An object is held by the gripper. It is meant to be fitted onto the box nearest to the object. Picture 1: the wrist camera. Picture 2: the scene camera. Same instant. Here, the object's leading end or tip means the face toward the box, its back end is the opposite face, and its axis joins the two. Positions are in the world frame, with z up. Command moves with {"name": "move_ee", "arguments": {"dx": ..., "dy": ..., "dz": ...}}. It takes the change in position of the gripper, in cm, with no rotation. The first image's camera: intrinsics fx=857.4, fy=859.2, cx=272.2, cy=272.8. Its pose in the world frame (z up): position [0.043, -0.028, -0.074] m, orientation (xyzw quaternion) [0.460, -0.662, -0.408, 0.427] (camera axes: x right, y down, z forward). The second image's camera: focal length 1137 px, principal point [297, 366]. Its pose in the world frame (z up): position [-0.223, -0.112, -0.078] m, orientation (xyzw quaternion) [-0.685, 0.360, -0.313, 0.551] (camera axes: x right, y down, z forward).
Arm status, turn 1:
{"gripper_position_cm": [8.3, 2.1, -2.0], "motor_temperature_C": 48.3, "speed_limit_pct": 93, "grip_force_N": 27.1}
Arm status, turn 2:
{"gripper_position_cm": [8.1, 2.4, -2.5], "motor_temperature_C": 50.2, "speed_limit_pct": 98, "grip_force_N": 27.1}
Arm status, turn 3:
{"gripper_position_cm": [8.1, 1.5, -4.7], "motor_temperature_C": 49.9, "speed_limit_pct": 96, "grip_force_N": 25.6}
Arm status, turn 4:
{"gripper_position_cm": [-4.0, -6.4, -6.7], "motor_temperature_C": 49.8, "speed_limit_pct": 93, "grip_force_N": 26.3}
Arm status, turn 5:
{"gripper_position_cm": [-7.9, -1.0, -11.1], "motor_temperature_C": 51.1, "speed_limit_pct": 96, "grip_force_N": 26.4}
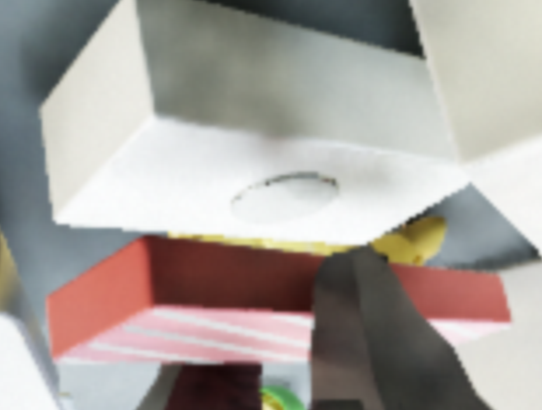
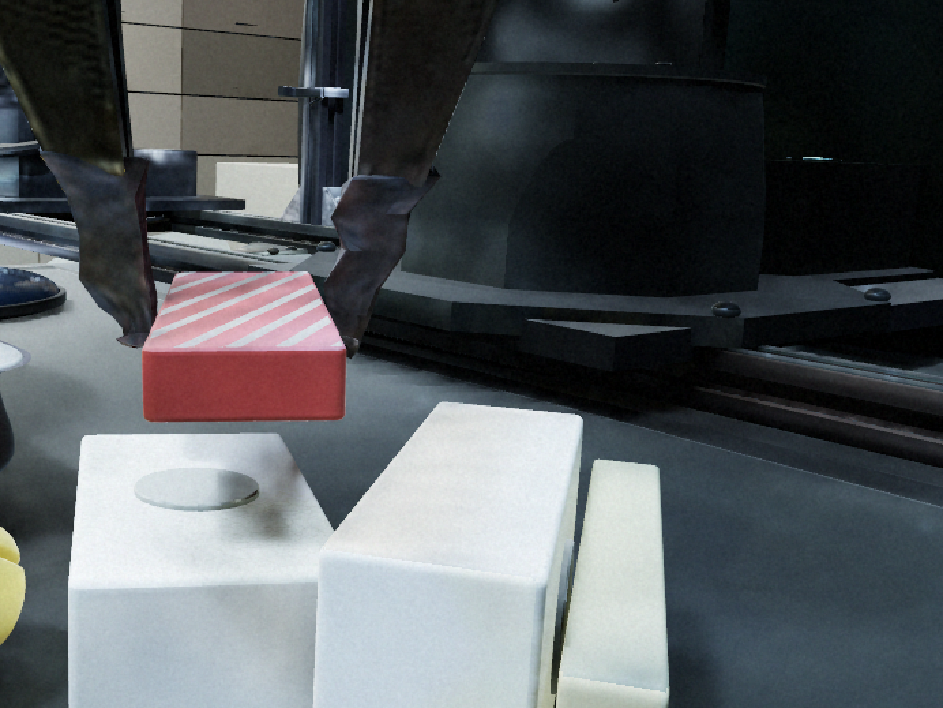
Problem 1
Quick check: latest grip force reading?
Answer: 26.4 N
